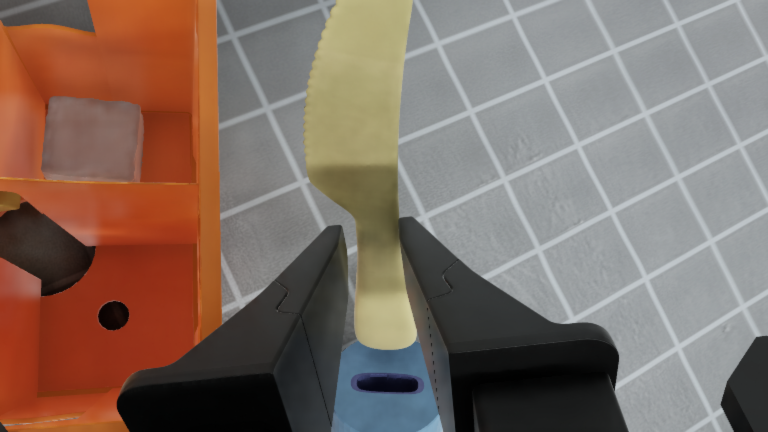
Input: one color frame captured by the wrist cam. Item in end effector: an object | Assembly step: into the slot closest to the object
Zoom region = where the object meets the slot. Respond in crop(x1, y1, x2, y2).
crop(240, 112, 560, 432)
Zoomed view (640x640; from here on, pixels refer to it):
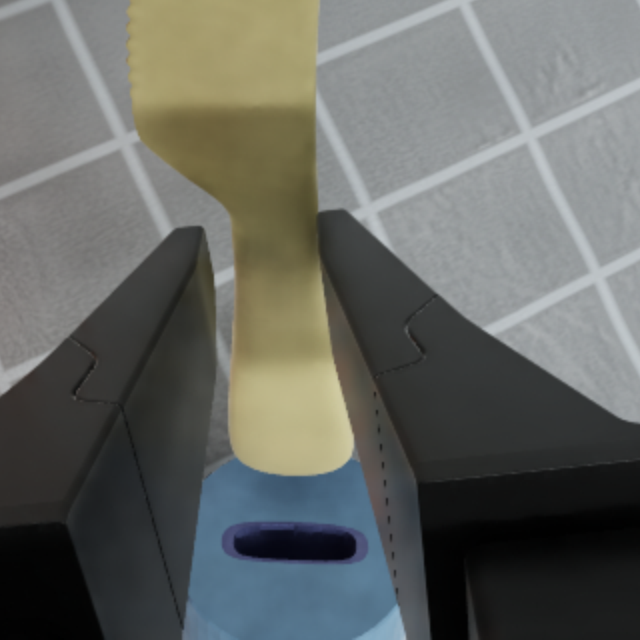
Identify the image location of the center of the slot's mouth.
(294, 542)
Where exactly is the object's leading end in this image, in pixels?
(294, 468)
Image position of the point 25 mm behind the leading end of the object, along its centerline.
(289, 414)
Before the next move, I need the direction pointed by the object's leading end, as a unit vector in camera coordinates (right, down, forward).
[0.04, 0.53, 0.85]
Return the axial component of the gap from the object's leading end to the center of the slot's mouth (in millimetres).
14
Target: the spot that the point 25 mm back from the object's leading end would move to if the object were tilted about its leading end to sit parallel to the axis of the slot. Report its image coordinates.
(297, 383)
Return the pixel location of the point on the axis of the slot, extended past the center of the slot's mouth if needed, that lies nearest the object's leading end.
(296, 500)
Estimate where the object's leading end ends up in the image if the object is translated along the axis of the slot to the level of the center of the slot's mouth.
(293, 510)
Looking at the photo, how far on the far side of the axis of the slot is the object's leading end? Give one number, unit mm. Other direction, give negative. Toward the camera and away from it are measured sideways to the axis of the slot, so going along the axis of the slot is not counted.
7
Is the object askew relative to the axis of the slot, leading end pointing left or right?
Right
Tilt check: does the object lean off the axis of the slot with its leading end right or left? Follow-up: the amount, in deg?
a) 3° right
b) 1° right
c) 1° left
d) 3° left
a
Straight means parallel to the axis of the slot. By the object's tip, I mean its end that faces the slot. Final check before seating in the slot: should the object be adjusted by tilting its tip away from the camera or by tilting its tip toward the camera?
It should be adjusted by tilting its tip 15° toward the camera.
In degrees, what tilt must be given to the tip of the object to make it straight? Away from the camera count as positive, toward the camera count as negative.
-15°
